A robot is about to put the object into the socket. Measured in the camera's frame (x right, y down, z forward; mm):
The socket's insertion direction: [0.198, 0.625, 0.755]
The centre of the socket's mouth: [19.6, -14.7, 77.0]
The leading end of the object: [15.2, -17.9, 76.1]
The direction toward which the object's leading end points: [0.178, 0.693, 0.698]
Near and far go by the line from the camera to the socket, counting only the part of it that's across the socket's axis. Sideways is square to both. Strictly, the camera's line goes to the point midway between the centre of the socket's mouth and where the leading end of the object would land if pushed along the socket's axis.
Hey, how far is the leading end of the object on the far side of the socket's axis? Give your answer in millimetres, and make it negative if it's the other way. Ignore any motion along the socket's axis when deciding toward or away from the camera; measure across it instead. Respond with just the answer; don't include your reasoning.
1.4

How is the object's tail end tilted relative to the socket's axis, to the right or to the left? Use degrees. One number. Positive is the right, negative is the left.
1

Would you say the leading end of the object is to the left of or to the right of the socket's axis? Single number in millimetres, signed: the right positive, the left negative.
-4.0

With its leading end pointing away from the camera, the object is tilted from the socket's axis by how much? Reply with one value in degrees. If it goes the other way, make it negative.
-5
